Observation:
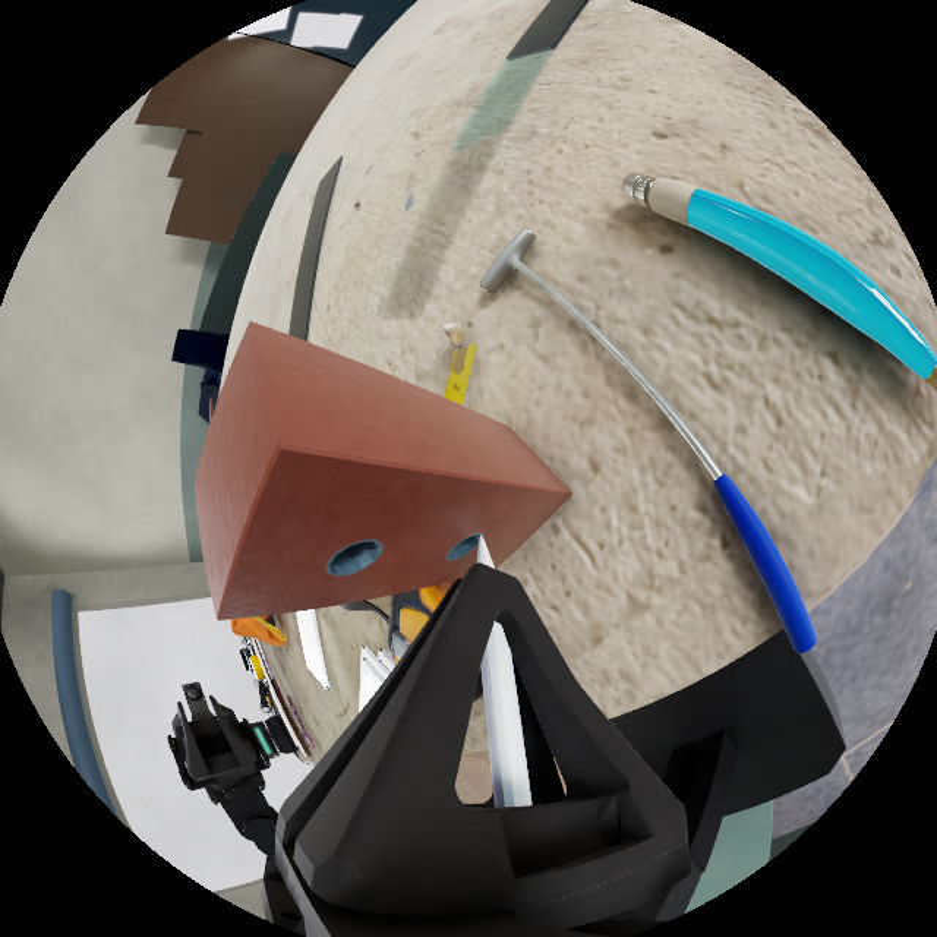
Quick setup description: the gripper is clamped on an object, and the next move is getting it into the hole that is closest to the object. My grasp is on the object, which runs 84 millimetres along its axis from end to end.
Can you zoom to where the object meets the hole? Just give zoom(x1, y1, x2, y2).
zoom(400, 470, 550, 620)
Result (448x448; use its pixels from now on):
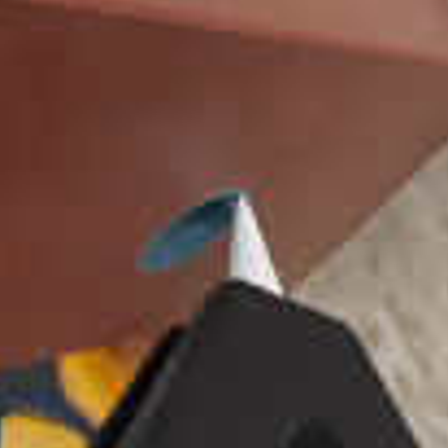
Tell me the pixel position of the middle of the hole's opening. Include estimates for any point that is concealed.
[194, 231]
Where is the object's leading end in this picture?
[242, 199]
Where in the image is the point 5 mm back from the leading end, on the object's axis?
[246, 238]
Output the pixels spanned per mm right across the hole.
9.4
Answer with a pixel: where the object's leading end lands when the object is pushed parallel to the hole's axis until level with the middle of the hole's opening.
[235, 190]
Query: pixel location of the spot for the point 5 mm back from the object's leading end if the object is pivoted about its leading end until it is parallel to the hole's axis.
[269, 237]
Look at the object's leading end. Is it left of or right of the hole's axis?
Right
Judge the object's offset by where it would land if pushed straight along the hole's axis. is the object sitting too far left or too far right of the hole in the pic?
too far right
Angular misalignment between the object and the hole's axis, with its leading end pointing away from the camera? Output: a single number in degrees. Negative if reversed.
24
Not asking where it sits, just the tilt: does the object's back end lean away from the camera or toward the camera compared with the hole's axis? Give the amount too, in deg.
Toward, 24 deg
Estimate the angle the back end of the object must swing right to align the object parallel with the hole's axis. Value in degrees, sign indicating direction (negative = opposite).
23
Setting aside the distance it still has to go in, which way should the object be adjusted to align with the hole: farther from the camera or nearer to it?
Farther
